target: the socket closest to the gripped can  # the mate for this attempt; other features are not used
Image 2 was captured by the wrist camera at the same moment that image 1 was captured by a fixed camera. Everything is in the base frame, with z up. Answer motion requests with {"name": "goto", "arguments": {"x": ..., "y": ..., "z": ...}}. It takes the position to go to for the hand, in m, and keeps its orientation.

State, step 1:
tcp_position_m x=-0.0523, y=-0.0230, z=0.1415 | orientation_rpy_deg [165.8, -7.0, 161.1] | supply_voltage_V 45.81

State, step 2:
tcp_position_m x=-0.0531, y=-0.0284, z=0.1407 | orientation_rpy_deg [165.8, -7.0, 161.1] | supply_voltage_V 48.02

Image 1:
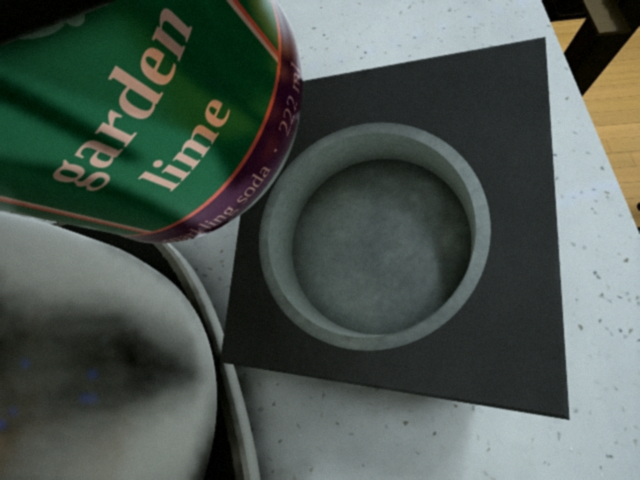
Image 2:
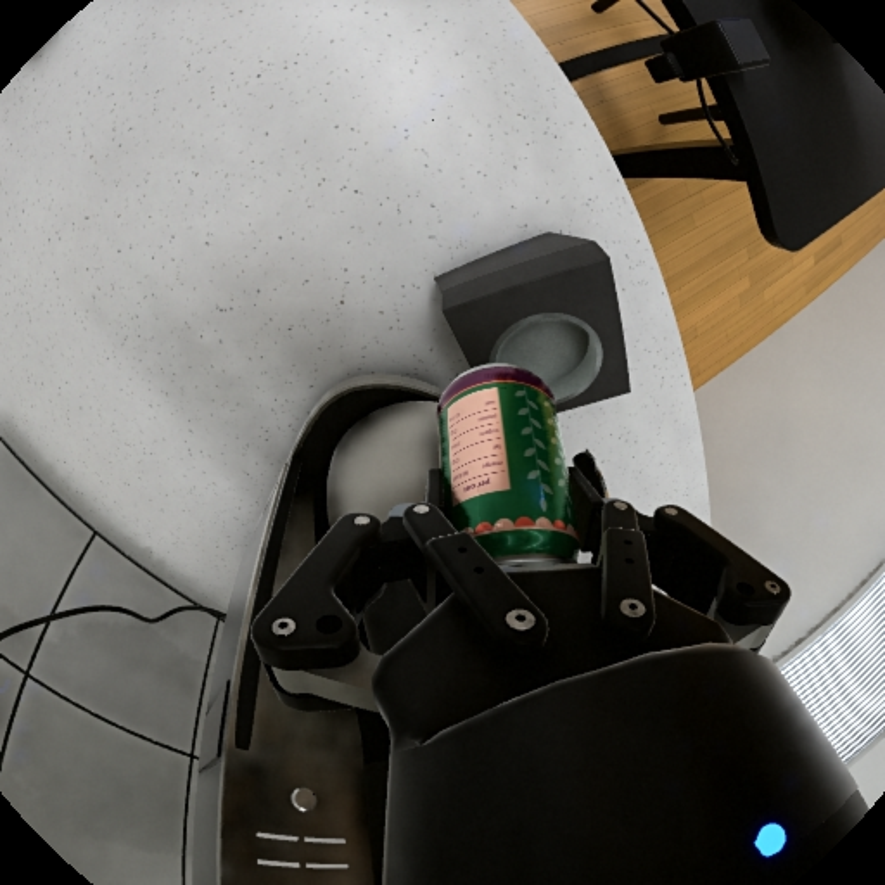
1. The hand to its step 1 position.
{"name": "goto", "arguments": {"x": -0.0523, "y": -0.0230, "z": 0.1415}}
